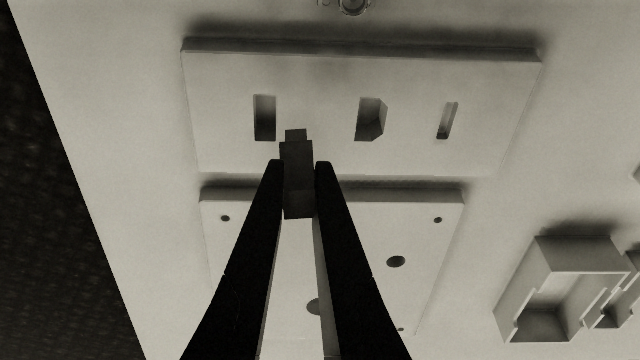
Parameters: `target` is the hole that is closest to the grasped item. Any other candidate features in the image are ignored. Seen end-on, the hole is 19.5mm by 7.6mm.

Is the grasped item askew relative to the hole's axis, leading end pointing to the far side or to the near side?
far side
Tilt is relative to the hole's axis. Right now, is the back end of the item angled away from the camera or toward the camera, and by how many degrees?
Toward the camera, 8 degrees
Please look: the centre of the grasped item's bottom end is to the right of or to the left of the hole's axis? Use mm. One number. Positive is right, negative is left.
11
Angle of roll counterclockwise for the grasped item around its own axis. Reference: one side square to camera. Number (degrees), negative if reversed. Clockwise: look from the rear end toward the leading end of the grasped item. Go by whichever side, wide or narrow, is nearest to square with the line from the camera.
3
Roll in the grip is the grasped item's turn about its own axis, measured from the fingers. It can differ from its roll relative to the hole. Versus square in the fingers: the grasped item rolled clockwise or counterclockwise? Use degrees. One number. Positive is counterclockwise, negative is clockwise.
7
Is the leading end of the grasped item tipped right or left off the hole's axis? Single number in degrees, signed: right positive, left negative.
0
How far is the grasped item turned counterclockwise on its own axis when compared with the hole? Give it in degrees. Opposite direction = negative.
6
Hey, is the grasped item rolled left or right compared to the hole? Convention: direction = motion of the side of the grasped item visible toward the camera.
left
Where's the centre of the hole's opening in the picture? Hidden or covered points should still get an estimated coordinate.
(264, 118)
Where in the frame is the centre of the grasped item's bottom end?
(297, 154)
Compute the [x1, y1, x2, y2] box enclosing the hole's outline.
[252, 94, 275, 141]
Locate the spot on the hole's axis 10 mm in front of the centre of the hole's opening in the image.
(263, 136)
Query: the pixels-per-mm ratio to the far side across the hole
2.4
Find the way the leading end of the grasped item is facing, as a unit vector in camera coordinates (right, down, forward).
[-0.05, -0.57, 0.82]
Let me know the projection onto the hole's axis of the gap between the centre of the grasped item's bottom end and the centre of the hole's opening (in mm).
20
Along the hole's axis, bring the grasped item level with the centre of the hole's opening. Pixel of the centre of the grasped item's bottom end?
(297, 118)
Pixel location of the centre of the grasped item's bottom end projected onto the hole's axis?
(262, 155)
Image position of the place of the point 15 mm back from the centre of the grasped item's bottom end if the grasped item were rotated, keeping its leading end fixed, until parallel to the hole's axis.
(298, 187)
